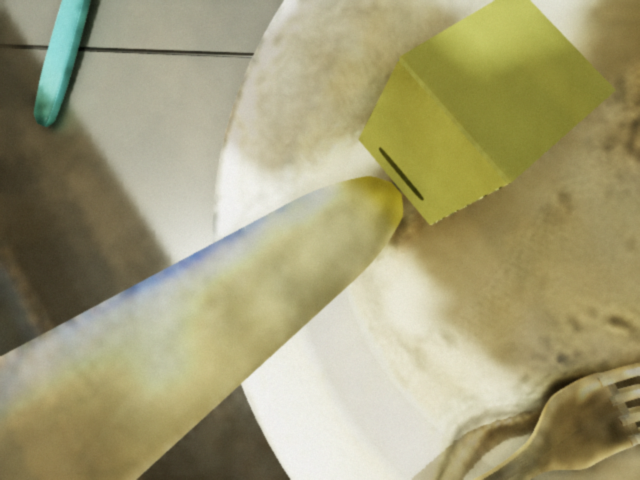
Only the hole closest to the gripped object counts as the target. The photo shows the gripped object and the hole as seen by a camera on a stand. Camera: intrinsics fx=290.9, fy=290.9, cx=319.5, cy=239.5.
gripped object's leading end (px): (396, 189)
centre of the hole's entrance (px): (400, 173)
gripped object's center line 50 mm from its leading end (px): (193, 325)
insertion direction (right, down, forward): [0.77, -0.58, 0.26]
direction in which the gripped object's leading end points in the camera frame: [0.67, -0.45, 0.59]
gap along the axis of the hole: 10.8 mm
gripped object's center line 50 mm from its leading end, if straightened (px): (205, 334)
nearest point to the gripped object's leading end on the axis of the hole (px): (372, 195)
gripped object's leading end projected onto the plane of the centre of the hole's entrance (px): (427, 165)

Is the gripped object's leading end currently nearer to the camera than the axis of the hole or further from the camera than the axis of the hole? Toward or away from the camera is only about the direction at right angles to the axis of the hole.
nearer

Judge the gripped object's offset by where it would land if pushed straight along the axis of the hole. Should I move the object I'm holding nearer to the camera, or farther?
I should move it farther.

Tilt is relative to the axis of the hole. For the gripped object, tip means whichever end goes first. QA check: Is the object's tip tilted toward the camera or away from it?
The tip is tilted 21° away from the camera.

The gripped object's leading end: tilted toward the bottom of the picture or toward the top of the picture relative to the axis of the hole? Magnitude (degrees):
down, 2°

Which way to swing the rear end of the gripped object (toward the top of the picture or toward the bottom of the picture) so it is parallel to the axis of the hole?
down
